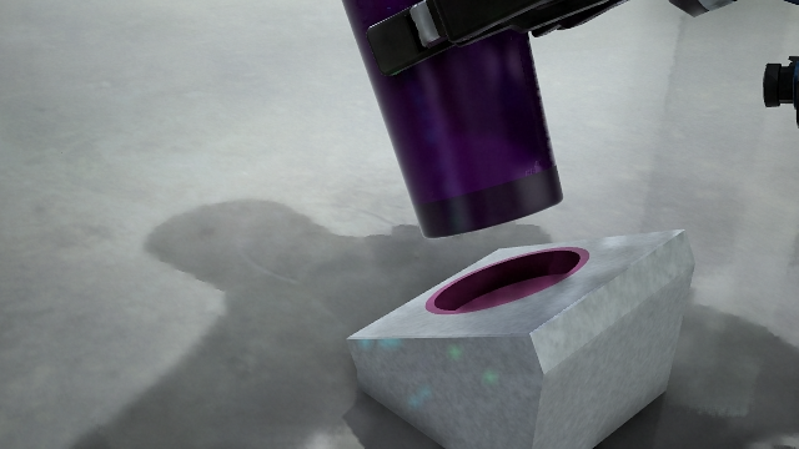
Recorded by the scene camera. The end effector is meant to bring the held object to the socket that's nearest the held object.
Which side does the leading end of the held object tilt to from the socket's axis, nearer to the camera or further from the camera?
nearer
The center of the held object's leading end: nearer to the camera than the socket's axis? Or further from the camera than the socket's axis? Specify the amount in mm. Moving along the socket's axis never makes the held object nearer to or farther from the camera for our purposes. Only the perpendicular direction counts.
Unclear from this view: somewhere between 2.0 mm nearer and 9.0 mm further. A closer look or another angle would help.
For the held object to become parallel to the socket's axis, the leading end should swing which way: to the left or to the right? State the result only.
right
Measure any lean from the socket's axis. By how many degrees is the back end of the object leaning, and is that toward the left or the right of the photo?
3°, toward the right.
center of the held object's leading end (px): (493, 219)
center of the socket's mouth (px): (506, 279)
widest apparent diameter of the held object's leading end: 145 px
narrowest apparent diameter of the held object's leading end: 13 px
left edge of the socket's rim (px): (434, 303)
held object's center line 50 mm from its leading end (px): (464, 115)
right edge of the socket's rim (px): (579, 255)
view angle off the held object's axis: 85°
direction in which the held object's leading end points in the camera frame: [0.27, 0.96, 0.07]
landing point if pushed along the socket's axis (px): (512, 276)
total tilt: 7°
